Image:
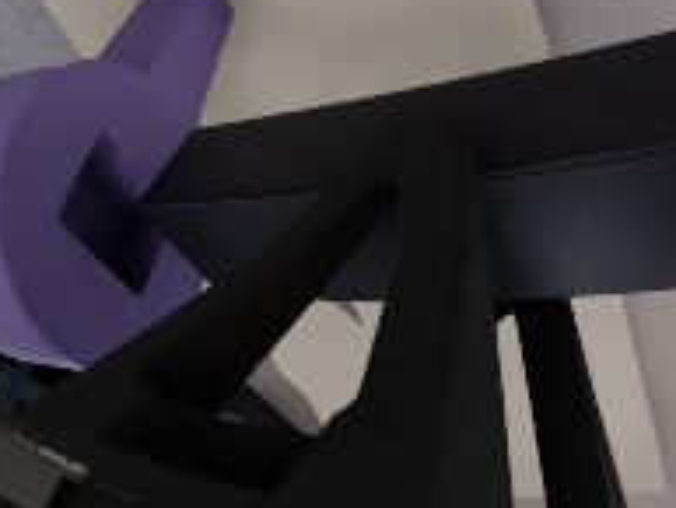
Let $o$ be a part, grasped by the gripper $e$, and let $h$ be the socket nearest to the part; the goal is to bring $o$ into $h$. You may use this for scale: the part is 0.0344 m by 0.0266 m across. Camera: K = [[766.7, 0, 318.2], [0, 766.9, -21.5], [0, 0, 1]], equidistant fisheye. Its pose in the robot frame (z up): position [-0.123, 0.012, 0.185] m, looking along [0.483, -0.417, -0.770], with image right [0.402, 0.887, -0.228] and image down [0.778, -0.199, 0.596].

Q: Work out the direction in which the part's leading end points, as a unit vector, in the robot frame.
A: [0.19, -0.97, -0.15]
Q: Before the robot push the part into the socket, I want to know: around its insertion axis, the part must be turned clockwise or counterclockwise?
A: Counterclockwise
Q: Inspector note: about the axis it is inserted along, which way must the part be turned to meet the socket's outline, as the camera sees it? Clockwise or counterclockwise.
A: counterclockwise
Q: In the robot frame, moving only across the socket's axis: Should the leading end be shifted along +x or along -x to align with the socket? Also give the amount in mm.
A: 6.0 mm -x
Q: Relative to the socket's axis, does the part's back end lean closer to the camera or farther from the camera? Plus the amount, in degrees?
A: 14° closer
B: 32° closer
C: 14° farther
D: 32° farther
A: A
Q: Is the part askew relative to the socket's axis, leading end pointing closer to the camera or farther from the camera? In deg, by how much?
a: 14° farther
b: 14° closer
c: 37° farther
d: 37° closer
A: a
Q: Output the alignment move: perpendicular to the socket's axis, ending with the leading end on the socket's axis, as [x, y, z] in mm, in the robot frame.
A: [-6.0, 0.0, 4.6]
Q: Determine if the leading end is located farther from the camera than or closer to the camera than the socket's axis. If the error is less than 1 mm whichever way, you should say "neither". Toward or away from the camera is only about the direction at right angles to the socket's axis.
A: Farther
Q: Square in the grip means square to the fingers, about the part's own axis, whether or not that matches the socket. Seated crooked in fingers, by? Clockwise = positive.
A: +6°
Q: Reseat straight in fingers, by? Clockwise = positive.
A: -6°
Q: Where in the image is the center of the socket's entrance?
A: (120, 215)
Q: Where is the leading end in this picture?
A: (204, 213)
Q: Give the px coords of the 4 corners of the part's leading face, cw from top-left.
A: (190, 126), (267, 219), (219, 298), (132, 204)
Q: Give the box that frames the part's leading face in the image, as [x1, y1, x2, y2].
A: [132, 126, 267, 298]
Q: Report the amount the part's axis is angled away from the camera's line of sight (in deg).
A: 40
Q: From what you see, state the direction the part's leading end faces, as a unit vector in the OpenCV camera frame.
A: [-0.75, 0.25, 0.61]
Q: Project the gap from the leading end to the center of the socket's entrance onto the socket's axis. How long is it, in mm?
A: 20.9 mm
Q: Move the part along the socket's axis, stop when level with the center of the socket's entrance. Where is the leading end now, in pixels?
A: (139, 215)
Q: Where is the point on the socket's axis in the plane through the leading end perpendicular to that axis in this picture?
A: (186, 213)
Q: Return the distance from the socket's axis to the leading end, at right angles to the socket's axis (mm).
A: 7.5
